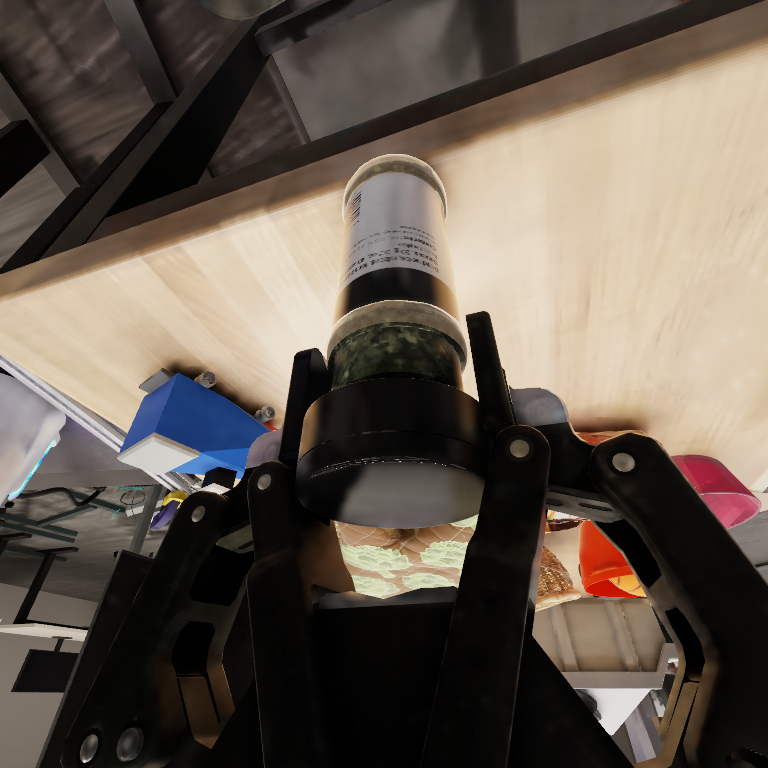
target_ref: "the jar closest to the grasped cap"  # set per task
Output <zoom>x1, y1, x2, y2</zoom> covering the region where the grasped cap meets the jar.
<zoom>240, 210, 540, 510</zoom>
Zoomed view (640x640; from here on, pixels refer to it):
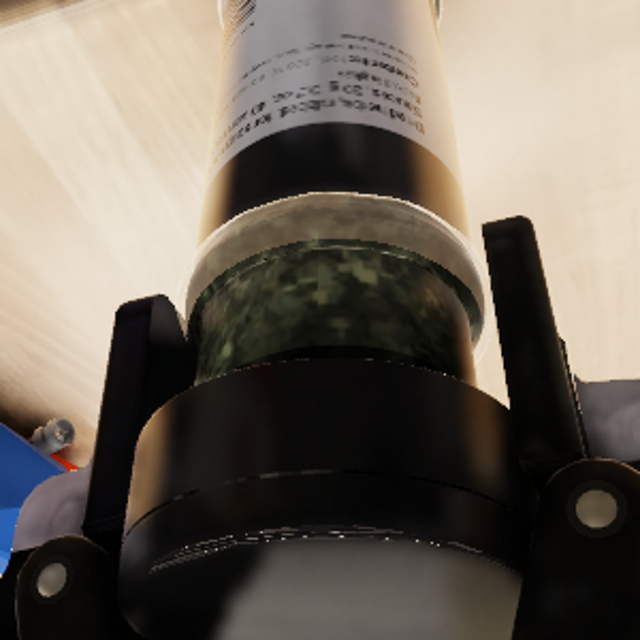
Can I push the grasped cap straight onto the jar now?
No. Tilt the grasped cap's tail end 3° toward the camera, pivoting on its leading end. Move the grasped cap 8.5 mm away from the camera. Then push it straight on.
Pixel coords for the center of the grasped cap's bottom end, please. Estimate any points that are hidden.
x=333, y=470
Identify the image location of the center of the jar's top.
x=335, y=436
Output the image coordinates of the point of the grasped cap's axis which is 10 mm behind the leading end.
x=333, y=543
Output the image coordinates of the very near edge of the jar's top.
x=335, y=344
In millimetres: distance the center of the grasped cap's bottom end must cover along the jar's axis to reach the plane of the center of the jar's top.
10.7 mm
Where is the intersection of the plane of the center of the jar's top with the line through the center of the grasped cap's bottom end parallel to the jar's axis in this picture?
x=332, y=401
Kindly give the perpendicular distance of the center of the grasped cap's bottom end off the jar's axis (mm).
8.5
